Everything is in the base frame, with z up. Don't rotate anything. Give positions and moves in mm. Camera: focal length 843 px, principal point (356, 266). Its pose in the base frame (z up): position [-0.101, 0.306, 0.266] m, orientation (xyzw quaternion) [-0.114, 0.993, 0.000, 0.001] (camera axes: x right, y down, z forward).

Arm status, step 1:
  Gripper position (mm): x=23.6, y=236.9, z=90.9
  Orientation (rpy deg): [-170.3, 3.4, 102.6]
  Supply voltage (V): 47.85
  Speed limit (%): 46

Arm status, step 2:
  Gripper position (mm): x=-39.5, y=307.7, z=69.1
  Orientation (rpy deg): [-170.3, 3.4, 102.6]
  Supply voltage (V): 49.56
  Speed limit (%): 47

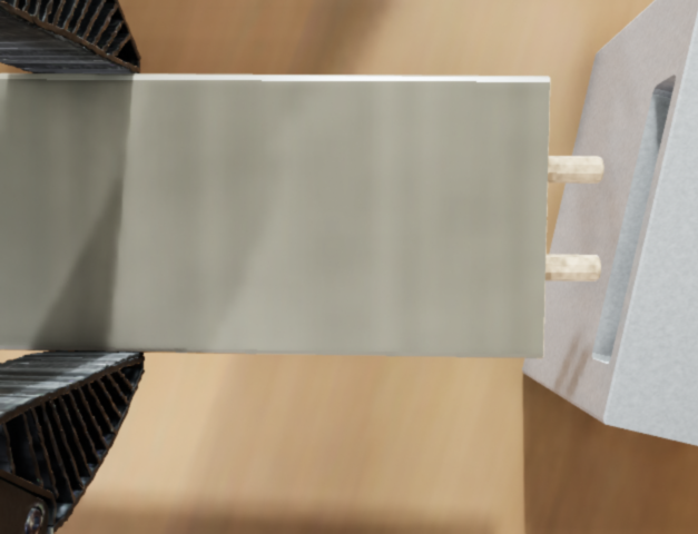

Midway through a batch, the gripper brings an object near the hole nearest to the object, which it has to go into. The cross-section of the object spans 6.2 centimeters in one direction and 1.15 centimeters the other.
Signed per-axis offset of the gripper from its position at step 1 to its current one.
x=-63.1, y=70.8, z=-21.8

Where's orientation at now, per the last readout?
[-170.3, 3.4, 102.6]
